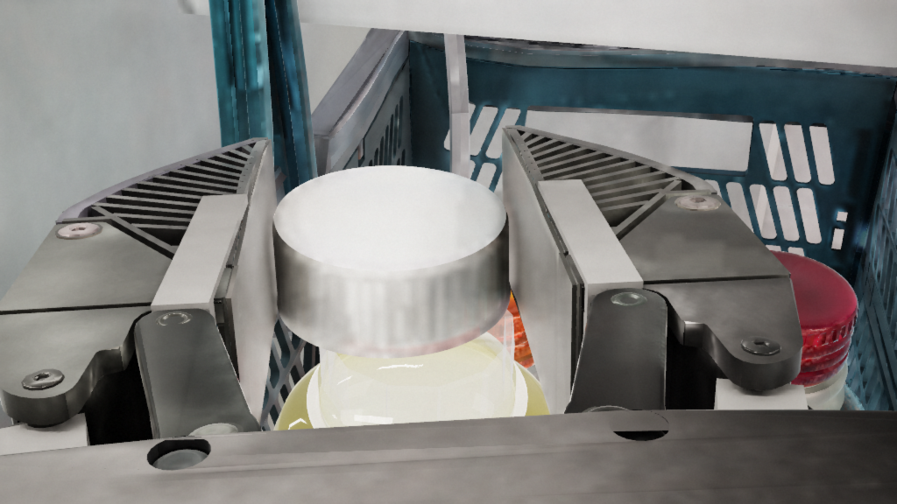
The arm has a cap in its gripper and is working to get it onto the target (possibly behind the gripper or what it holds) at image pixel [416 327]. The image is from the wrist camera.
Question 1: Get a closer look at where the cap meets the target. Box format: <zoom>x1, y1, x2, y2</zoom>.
<zoom>120, 100, 520, 500</zoom>
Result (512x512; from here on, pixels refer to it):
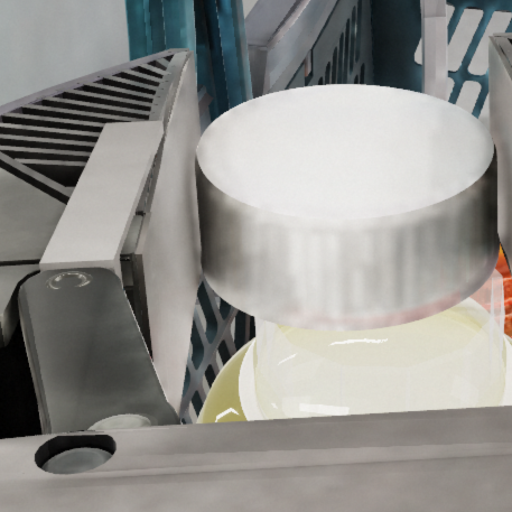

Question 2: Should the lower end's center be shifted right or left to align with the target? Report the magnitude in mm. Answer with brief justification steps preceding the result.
Lower end at (350, 249), target at (379, 292)
Gap along the axis ≈ 5.9 mm
Pushed straight on, it lands at (351, 285)
Its miss has a component of 28.4 px left
Scale that way ≈ 7.4 px/mm
Offset = 28.4 / 7.4 = 3.8 mm
Answer: Right, 3.8 mm

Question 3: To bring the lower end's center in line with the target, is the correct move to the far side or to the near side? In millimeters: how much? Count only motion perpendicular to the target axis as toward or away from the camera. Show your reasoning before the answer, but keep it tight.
Lower end at (350, 249), target at (379, 292)
Gap along the axis ≈ 5.9 mm
Pushed straight on, it lands at (351, 285)
Its miss has a component of 7.7 px to the far side
Scale that way ≈ 4.5 px/mm
Offset = 7.7 / 4.5 = 1.7 mm
Answer: Near side, 1.7 mm

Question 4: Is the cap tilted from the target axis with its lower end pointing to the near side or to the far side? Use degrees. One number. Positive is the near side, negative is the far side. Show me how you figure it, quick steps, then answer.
If it were straight, the cap would be seen about 54° from end-on
It's seen about 60° from end-on
Its upper end leans 60 - 54 = 6° to the far side, so its lower end points to the near side
Answer: 6

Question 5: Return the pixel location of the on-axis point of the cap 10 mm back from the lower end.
(348, 182)

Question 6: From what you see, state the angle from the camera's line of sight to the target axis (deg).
52°

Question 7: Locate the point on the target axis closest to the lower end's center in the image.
(379, 256)

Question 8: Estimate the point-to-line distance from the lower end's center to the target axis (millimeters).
4.2 mm
